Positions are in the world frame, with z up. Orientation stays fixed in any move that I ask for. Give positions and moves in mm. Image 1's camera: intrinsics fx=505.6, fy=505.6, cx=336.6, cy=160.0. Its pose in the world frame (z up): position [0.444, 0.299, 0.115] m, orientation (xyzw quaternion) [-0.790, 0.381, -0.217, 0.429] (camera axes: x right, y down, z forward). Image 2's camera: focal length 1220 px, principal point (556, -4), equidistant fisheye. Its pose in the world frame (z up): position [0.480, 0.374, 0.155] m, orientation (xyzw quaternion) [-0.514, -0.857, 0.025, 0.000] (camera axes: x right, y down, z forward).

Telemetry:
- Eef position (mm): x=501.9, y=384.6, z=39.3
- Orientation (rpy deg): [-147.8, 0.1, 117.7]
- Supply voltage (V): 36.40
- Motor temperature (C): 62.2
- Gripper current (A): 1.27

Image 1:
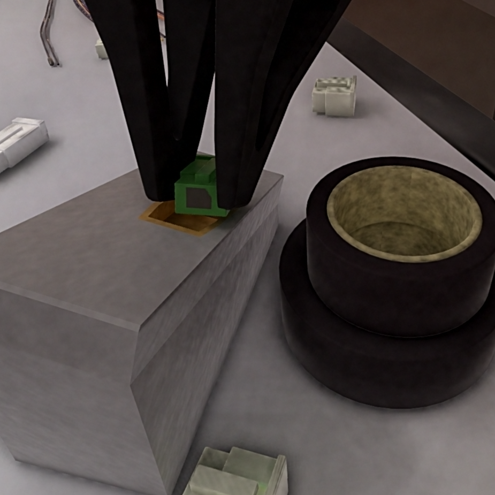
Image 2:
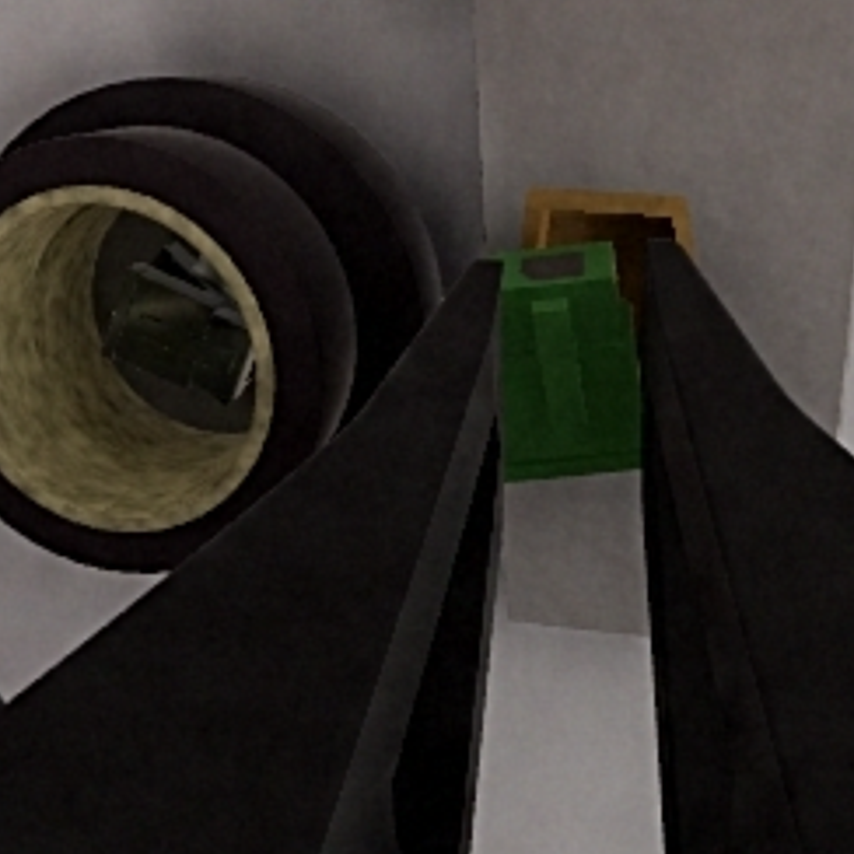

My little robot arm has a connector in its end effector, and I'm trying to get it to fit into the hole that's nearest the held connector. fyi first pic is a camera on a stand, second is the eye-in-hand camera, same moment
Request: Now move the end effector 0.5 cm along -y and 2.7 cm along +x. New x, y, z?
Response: x=528.9, y=379.6, z=39.3
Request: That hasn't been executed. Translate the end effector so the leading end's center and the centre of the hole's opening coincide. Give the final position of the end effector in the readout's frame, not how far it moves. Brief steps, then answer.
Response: Now at x=501.9, y=384.6, z=39.3
Move by x=-4.3, y=2.6, z=-0.8
x: 501.9 - 4.3 = 497.6
y: 384.6 + 2.6 = 387.2
z: 39.3 - 0.8 = 38.5
Answer: x=497.6, y=387.2, z=38.5
